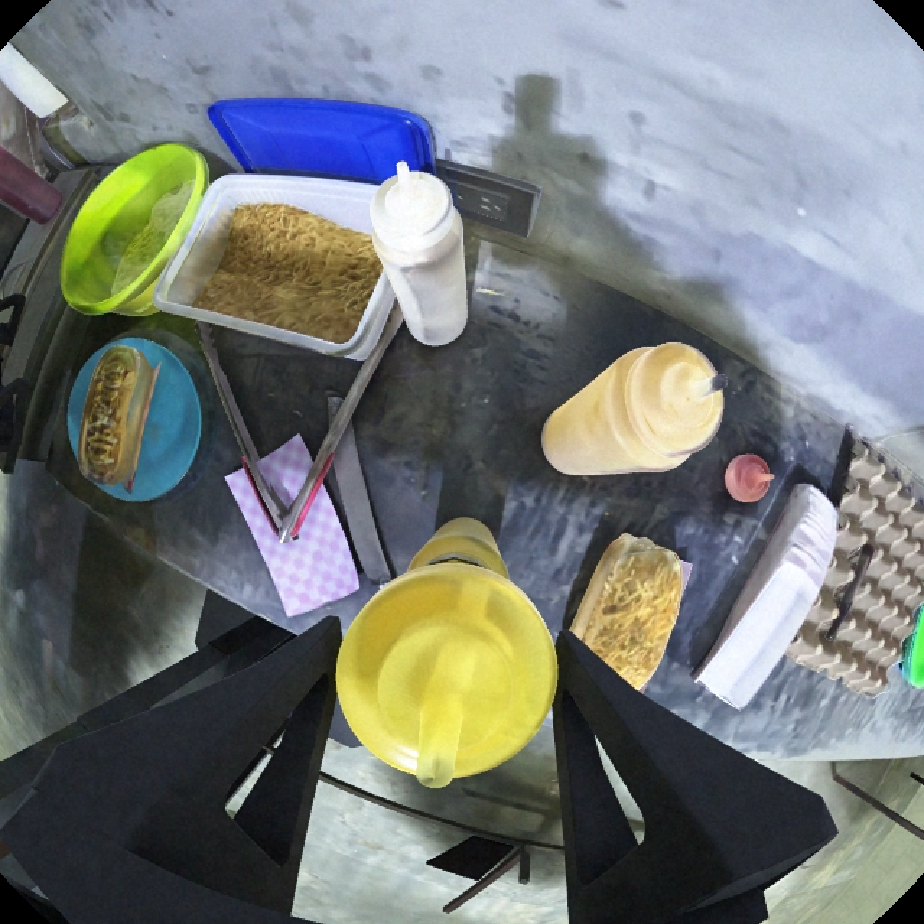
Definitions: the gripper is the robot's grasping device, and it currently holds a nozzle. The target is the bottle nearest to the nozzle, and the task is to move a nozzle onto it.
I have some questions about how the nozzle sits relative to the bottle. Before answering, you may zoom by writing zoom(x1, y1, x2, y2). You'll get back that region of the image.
zoom(270, 390, 730, 850)
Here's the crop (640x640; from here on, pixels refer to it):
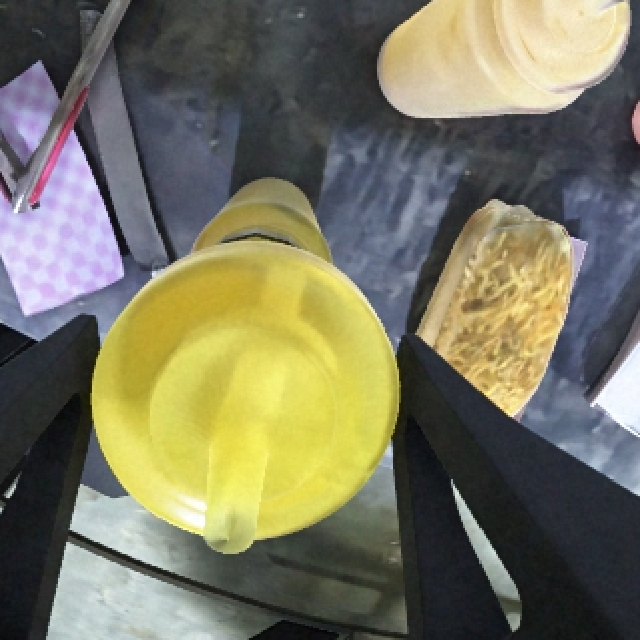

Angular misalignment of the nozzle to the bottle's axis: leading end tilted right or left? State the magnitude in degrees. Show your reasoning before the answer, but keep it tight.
Leading end at (247, 381)
50 mm back along its center line: (231, 520)
If it were straight, that would be at (221, 542)
The difference has a component of 10.9 px right
At about 8.74 px/mm, that's 10.9 / 8.74 = 1.2 mm
Its tail end leans asin(1.2 / 50) = 1° that way, so its leading end points left
Final answer: Left, 1°

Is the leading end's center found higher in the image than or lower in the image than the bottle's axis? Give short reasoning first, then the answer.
Leading end at (247, 381), bottle at (255, 297)
Gap along the axis ≈ 112.2 mm
Pushed straight on, it lands at (265, 261)
Its miss has a component of 36.4 px up in the image
Scale that way ≈ 2.54 px/mm
Offset = 36.4 / 2.54 = 14.3 mm
Final answer: Higher

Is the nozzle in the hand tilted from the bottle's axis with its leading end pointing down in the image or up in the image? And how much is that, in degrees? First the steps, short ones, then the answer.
Leading end at (247, 381)
50 mm back along its center line: (231, 520)
If it were straight, that would be at (221, 542)
The difference has a component of 22.2 px up in the image
At about 6.29 px/mm, that's 22.2 / 6.29 = 3.5 mm
Its tail end leans asin(3.5 / 50) = 4° that way, so its leading end points down in the image
Final answer: Down, 4°
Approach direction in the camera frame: [0.03, 0.06, 1.00]
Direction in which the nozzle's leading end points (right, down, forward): [0.00, 0.13, 0.99]
